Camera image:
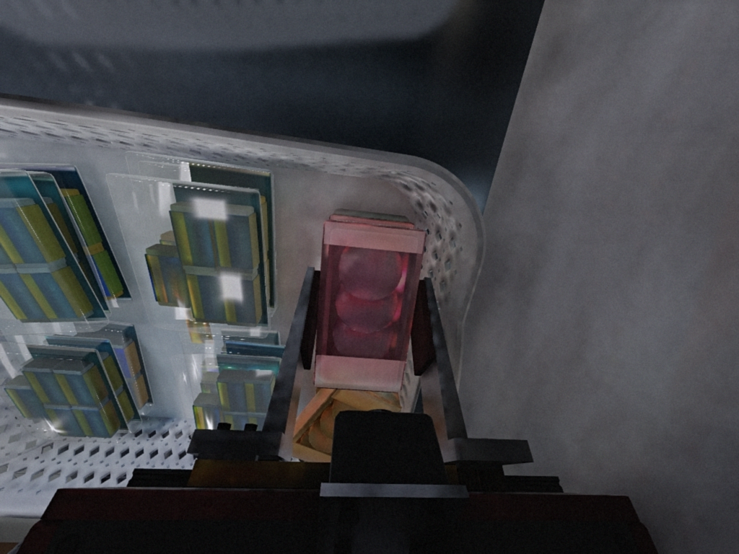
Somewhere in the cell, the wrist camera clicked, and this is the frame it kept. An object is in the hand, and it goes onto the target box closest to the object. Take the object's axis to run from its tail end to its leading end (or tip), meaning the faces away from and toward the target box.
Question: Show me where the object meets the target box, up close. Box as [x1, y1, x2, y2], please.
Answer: [210, 140, 470, 400]
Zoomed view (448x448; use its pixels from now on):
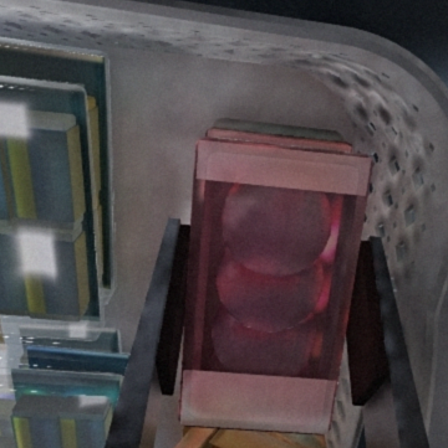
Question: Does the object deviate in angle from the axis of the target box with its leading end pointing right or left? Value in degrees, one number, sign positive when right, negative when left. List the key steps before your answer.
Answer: Leading end at x=267, y=275
20 mm back along its center line: x=269, y=298
If it were straight, that would be at x=267, y=309
The difference has a component of 1.5 px right
At about 3.3 px/mm, that's 1.5 / 3.3 = 0.5 mm
Its tail end leans asin(0.5 / 20) = 1° that way, so its leading end points left
Final answer: -1
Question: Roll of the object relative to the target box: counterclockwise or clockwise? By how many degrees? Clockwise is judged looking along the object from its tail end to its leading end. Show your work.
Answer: Across its leading end, its midline runs from x=197, y=269 to x=335, y=281
Matched to the target box, that would run from x=197, y=269 to x=335, y=282
So it's rolled about 0°
Final answer: 0°
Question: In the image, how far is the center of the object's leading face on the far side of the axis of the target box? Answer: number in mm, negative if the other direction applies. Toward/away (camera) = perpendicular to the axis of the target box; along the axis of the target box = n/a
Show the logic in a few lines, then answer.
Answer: Leading end at x=267, y=275, target box at x=265, y=257
Gap along the axis ≈ 14.1 mm
Pushed straight on, it lands at x=266, y=256
Its miss has a component of 0.5 px toward the camera
Scale that way ≈ 2.36 px/mm
Offset = 0.5 / 2.36 = 0.2 mm
Final answer: -0.2
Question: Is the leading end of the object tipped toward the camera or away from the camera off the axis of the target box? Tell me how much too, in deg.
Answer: 11° away
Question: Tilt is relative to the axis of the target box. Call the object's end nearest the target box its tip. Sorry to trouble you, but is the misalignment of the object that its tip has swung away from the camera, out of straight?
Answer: Yes
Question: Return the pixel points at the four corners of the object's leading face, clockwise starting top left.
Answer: x=206, y=136, x=355, y=152, x=318, y=394, x=189, y=385
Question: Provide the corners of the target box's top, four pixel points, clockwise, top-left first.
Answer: x=204, y=125, x=356, y=142, x=313, y=358, x=192, y=349
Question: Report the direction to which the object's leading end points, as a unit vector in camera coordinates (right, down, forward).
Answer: [-0.04, -0.25, 0.97]
